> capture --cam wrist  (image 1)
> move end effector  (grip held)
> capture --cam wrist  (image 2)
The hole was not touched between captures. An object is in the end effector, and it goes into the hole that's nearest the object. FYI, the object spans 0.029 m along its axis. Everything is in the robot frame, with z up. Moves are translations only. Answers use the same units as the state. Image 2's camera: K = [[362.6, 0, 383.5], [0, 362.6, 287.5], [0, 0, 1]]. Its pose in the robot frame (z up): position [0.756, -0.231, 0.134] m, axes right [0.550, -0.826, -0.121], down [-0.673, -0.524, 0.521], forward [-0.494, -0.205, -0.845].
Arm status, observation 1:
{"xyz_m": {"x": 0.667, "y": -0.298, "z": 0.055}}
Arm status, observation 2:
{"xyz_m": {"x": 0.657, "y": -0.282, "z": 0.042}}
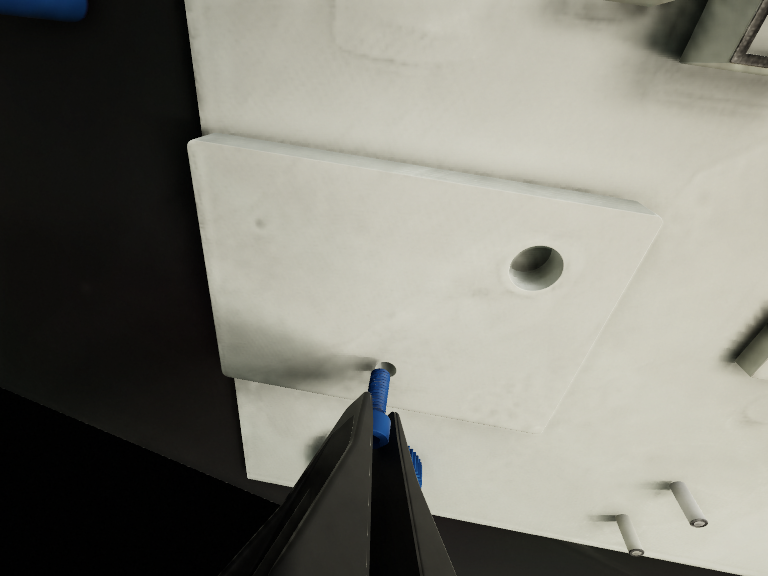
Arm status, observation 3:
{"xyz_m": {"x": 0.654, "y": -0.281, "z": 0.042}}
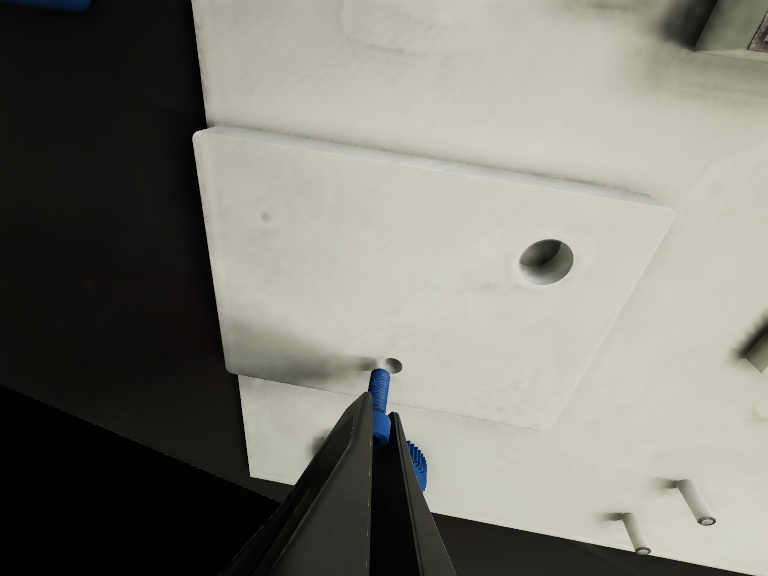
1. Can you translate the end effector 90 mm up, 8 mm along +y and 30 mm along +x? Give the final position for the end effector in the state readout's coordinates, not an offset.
{"x": 0.684, "y": -0.273, "z": 0.132}
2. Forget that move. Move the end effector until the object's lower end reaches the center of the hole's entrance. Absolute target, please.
{"x": 0.656, "y": -0.285, "z": 0.036}
